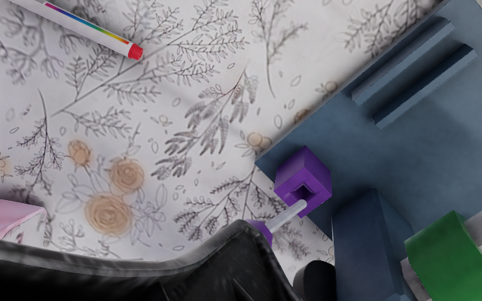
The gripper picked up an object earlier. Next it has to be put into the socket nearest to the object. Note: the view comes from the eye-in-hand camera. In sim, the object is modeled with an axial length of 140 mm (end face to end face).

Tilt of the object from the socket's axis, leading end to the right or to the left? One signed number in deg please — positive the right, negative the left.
+13

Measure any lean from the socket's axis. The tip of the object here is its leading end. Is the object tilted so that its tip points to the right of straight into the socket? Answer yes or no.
yes

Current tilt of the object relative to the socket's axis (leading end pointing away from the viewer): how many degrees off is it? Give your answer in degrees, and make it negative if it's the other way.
+19

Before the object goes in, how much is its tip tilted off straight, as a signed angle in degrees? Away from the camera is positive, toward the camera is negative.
+19°

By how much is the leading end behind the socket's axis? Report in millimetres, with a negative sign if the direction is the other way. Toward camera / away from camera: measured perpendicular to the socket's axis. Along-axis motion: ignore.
-7.4

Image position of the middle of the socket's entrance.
(302, 193)

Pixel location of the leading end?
(303, 203)

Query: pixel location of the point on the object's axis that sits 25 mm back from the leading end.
(291, 211)

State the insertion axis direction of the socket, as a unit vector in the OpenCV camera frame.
[0.14, -0.39, 0.91]

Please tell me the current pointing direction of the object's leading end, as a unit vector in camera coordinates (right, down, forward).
[0.36, -0.06, 0.93]

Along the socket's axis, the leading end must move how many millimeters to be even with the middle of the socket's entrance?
25.4 mm

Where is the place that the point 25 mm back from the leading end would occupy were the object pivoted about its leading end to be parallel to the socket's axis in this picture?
(302, 227)

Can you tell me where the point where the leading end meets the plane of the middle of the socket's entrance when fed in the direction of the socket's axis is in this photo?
(303, 182)
